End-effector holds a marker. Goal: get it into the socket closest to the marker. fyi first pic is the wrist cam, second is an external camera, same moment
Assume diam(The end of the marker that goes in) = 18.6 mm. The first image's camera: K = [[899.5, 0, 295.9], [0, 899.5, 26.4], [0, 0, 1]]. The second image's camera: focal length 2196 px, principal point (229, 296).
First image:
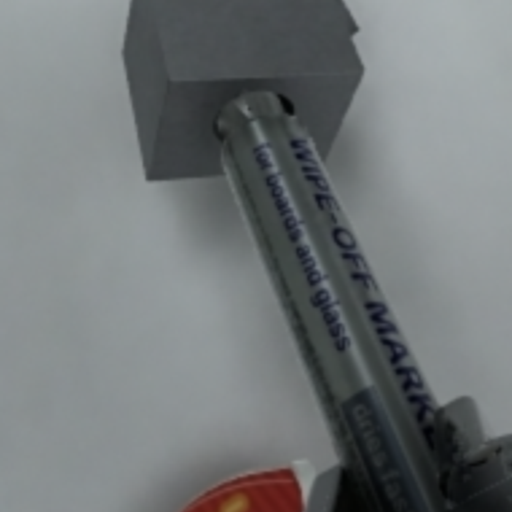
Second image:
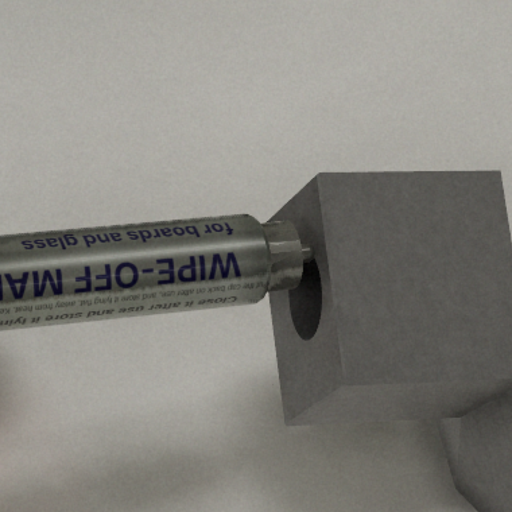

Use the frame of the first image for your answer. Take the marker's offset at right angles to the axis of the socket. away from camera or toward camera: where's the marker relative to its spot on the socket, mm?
toward camera, 13 mm

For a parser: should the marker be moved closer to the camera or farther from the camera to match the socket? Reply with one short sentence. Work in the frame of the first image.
It should be moved farther from the camera.

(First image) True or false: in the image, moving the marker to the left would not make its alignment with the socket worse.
False

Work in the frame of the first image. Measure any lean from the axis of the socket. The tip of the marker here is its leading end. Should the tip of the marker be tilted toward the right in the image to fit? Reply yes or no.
yes

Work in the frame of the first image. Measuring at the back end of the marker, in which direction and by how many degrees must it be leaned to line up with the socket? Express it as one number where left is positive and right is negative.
+6°

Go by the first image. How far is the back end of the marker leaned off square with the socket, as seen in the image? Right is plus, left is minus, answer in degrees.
6°
